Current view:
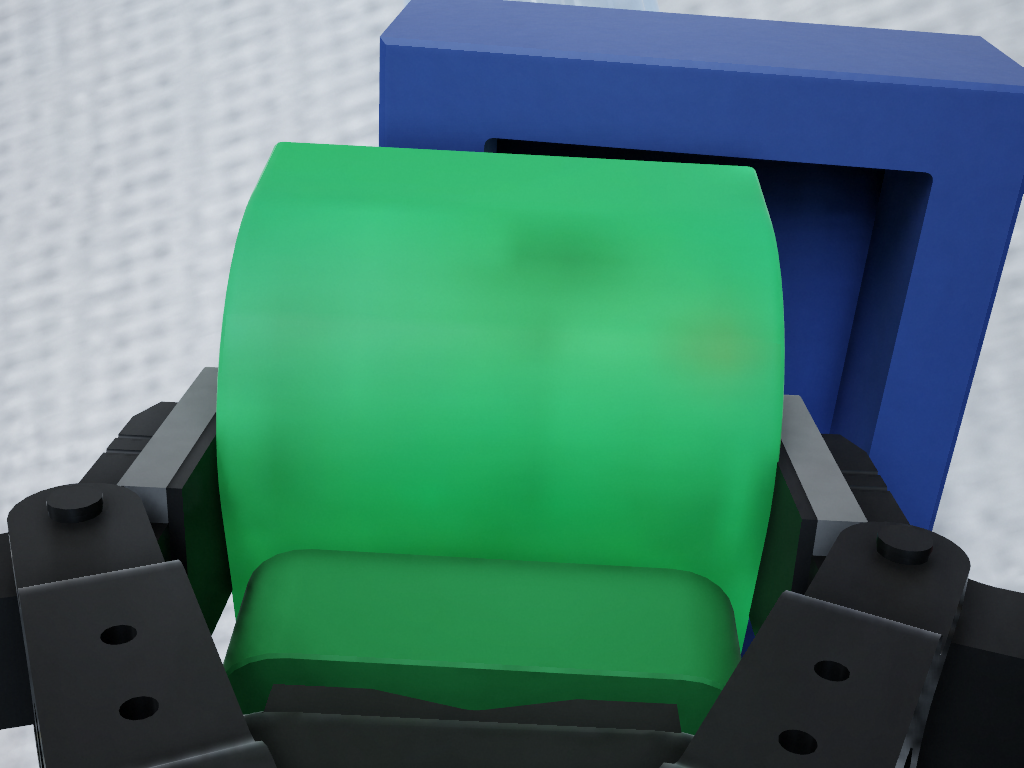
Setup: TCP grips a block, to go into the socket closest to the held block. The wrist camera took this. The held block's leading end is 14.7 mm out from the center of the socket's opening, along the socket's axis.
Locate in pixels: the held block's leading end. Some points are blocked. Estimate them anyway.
[505, 355]

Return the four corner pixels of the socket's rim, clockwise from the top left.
[484, 137], [934, 173], [848, 544], [465, 509]

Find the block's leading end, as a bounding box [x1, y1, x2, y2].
[273, 141, 757, 529]

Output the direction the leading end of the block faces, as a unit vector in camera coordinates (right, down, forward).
[0.03, -0.57, 0.82]

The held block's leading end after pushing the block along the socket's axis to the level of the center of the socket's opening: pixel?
[513, 313]

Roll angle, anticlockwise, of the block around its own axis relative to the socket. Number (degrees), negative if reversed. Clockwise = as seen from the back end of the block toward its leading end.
1

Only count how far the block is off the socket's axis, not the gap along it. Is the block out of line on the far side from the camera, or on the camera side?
On the camera side, 7 mm.

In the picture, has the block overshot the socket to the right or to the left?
It has overshot to the left.

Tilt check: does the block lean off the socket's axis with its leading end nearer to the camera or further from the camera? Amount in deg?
nearer, 8°

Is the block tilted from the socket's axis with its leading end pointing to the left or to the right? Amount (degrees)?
left, 2°

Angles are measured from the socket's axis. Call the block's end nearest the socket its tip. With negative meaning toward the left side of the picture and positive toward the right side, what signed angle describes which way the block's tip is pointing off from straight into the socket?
-2°

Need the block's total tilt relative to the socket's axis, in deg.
8°
